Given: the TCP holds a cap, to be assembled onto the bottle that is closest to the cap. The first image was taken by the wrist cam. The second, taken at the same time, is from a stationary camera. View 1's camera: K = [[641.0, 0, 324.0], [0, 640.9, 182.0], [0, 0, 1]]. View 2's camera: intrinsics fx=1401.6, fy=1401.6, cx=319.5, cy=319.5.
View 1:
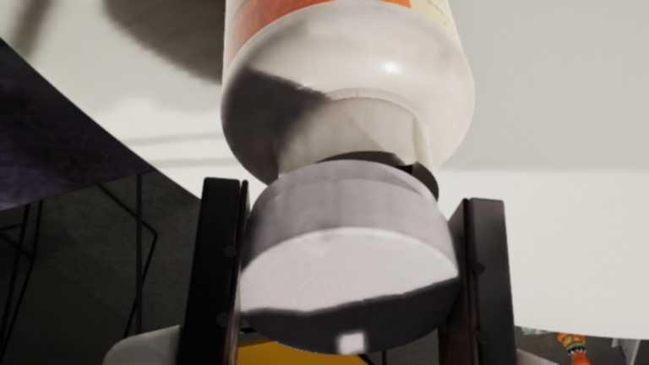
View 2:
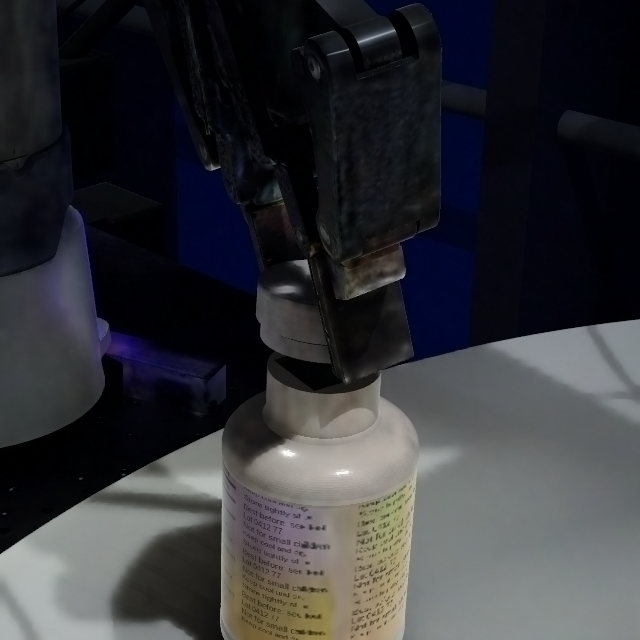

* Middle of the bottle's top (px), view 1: (359, 203)
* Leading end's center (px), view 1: (344, 227)
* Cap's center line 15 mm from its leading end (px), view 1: (347, 293)
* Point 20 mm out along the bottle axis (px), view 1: (370, 292)
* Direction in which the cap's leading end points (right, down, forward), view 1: [-0.01, -0.73, 0.68]
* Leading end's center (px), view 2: (325, 337)
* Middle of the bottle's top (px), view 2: (324, 365)
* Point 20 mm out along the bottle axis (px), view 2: (327, 301)
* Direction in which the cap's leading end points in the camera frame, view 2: [-0.07, 0.93, 0.37]
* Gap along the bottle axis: 6.7 mm
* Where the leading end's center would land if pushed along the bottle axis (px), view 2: (324, 358)
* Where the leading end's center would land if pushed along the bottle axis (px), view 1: (341, 199)
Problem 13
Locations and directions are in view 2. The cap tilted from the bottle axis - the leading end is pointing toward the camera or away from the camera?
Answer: Toward
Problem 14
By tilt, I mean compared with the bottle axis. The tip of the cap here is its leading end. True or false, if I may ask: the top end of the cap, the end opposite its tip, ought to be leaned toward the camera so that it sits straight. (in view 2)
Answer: True
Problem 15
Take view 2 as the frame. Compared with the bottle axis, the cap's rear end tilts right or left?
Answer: Right
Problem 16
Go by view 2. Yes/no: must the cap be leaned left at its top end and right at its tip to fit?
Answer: yes
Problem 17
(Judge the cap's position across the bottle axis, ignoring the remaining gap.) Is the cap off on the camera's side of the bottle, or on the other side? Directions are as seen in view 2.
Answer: the other side
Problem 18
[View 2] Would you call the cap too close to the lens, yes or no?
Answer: No
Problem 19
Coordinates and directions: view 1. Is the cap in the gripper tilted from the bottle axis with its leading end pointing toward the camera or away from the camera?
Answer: Away
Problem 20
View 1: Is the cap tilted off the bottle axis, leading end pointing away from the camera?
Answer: Yes
